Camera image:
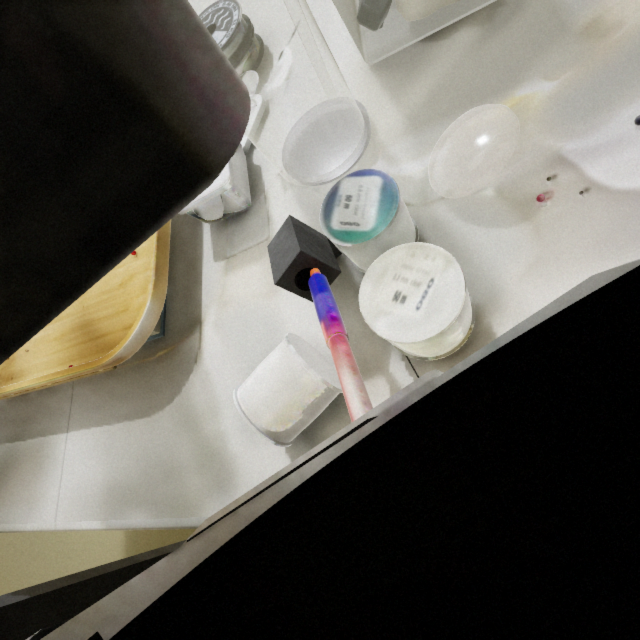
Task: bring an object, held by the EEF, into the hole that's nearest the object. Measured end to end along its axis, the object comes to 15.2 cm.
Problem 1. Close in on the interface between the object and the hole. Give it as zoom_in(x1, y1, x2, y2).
zoom_in(270, 210, 370, 310)
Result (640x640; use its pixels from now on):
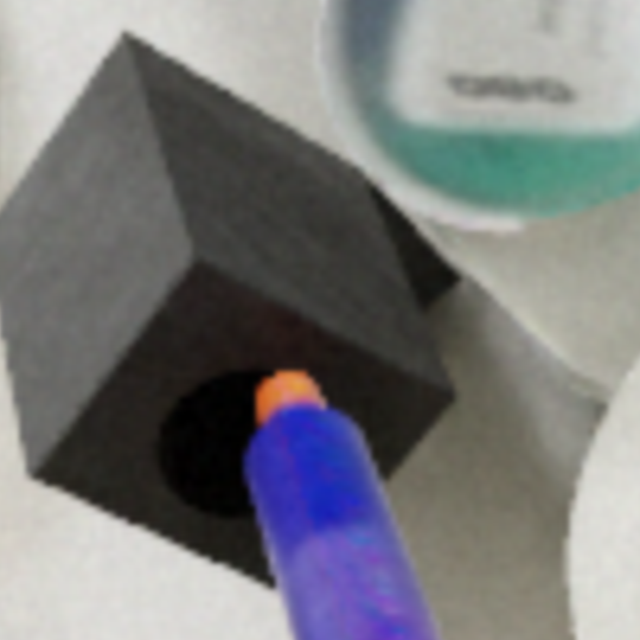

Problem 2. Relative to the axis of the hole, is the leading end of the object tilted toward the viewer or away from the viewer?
away

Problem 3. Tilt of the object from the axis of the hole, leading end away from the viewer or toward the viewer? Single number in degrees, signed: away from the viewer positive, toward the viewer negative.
8

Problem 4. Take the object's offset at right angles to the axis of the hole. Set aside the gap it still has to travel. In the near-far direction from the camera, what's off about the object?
It's too near the camera.

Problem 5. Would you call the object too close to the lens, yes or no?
Yes

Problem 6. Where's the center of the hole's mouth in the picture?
(245, 444)

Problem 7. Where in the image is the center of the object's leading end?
(285, 393)

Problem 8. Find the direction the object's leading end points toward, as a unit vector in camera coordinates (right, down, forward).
[-0.16, -0.55, 0.82]

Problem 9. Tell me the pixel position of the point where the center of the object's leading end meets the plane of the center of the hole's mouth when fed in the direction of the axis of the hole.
(279, 373)

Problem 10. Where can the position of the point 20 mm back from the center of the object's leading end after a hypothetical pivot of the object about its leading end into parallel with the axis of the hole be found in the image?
(333, 536)
